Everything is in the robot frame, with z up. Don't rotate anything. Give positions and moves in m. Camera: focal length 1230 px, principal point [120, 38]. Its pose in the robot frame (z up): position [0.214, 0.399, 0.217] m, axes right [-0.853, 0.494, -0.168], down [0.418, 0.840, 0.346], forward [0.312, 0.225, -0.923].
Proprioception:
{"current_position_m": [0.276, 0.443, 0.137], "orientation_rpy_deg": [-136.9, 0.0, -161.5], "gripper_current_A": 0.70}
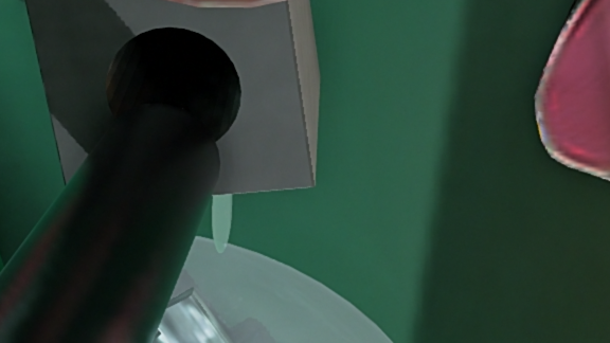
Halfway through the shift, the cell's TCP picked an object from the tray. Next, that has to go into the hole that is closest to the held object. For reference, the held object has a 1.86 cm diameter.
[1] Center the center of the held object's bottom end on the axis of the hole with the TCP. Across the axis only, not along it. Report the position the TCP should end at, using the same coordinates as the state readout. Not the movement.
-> [0.269, 0.434, 0.137]
